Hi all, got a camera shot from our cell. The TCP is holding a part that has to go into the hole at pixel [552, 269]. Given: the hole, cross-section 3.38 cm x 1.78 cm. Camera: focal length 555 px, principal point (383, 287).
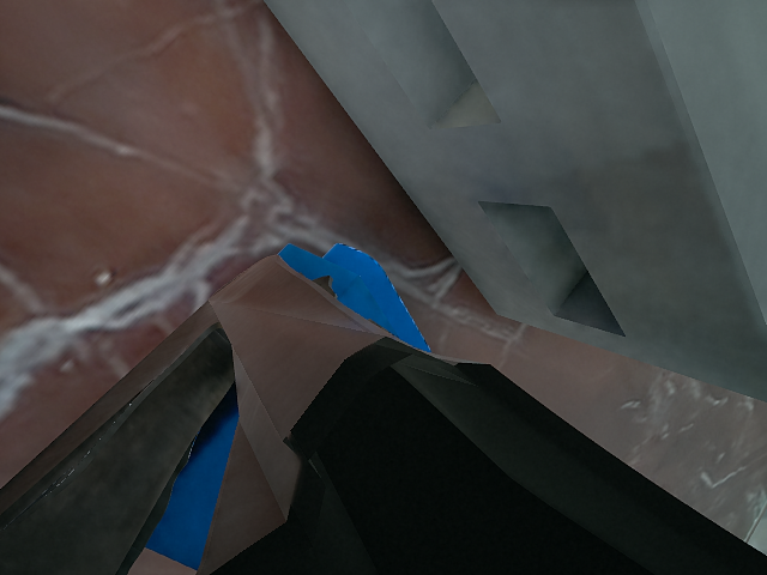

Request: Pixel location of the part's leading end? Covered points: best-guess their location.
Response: (387, 303)

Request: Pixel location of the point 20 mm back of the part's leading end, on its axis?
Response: (301, 403)

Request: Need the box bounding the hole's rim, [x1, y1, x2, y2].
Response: [476, 200, 626, 337]

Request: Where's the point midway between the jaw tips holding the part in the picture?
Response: (329, 385)

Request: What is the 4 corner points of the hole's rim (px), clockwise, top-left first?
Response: (476, 200), (550, 206), (626, 337), (553, 315)

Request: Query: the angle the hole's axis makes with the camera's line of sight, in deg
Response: 64

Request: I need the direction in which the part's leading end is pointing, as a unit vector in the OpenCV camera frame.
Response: [0.63, -0.71, 0.31]

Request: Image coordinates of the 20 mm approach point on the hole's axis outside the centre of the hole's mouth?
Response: (488, 351)

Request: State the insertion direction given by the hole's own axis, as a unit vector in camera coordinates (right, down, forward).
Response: [0.64, -0.73, 0.23]

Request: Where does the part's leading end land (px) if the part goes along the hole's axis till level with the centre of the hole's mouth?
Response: (493, 180)

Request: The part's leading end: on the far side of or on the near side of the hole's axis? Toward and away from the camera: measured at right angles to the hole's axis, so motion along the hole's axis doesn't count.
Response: Near side

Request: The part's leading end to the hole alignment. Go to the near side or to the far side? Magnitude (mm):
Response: 13.2 mm to the far side

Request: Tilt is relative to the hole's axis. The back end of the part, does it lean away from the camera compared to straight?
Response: No

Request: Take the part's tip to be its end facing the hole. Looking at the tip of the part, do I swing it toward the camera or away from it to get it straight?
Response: Toward

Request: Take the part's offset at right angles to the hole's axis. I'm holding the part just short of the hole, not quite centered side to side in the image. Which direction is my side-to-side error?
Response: Leftward.

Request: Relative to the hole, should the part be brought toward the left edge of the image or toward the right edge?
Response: It should be brought toward the right edge.

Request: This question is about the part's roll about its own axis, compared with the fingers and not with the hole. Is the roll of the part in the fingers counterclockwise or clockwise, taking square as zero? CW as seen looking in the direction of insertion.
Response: Clockwise

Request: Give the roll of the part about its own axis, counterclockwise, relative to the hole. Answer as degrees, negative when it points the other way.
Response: -15
